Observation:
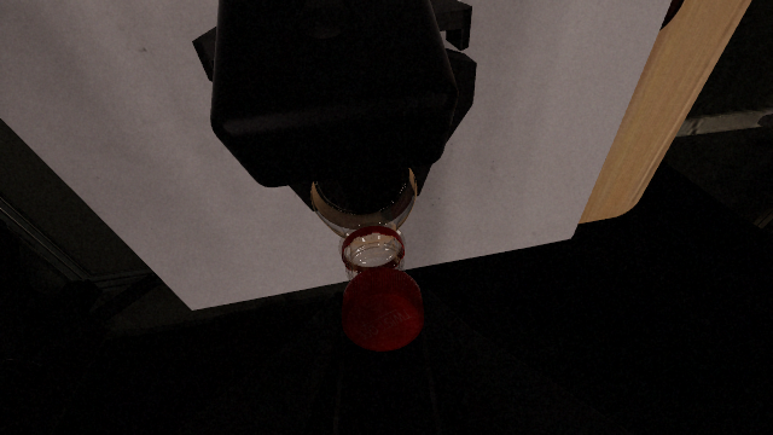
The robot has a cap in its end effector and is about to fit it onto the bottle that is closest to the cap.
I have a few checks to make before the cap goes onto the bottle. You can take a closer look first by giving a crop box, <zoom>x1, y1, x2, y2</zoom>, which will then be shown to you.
<zoom>280, 190, 440, 350</zoom>
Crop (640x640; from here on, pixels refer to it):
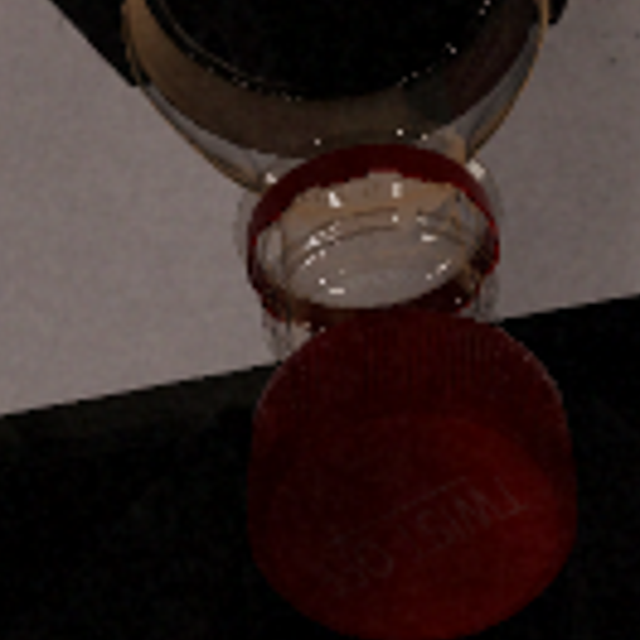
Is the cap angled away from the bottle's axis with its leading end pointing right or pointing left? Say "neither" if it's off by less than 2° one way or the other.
right
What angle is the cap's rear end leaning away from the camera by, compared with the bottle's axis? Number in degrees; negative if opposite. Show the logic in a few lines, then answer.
If it were straight, the cap would be seen about 56° from end-on
It's seen about 39° from end-on
Its rear end leans 56 - 39 = 17° closer to the camera, so its leading end points farther from the camera
Final answer: -17
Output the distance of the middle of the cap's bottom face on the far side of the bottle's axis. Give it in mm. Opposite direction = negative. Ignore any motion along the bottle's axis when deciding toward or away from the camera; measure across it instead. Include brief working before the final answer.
Leading end at (409, 436), bottle at (386, 336)
Gap along the axis ≈ 19.4 mm
Pushed straight on, it lands at (386, 284)
Its miss has a component of 51.5 px closer to the camera
Scale that way ≈ 5.87 px/mm
Offset = 51.5 / 5.87 = 8.8 mm
Final answer: -8.8
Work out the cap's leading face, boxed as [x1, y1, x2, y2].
[253, 305, 565, 553]
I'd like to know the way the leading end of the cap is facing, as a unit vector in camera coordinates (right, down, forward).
[-0.04, -0.41, 0.91]
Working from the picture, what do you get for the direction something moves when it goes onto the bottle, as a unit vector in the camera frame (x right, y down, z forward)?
[-0.14, -0.65, 0.75]
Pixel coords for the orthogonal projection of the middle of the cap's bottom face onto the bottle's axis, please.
(408, 487)
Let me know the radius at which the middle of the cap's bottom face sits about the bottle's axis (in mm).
8.8 mm
